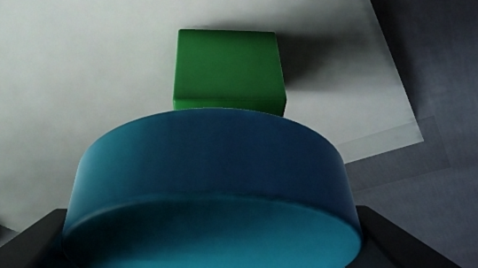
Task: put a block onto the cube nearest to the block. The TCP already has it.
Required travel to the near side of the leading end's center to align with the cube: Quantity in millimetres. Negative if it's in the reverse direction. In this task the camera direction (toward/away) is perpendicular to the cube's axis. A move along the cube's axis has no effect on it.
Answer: -11.4

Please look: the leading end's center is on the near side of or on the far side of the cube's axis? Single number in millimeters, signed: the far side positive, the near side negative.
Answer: -11.4

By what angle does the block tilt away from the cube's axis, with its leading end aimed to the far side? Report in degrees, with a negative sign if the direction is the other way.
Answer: -1.3

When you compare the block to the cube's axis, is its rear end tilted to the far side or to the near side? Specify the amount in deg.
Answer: 1.3° to the far side

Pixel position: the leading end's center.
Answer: (211, 183)

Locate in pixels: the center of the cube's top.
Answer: (227, 133)

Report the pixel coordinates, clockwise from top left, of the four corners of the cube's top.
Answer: (171, 99), (289, 99), (274, 161), (177, 161)

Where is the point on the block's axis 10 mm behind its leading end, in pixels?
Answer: (211, 234)

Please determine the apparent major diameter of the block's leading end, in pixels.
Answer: 265

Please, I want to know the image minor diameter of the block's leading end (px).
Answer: 125

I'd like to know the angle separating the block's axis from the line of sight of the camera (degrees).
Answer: 63.5

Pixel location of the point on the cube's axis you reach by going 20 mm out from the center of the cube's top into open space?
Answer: (230, 208)

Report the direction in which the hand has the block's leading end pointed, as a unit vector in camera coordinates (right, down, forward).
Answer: [0.00, -0.75, 0.67]

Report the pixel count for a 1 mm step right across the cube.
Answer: 3.9

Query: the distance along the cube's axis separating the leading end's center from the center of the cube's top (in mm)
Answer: 19.9

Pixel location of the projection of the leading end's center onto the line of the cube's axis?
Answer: (230, 208)

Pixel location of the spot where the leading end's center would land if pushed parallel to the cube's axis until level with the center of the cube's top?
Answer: (210, 106)
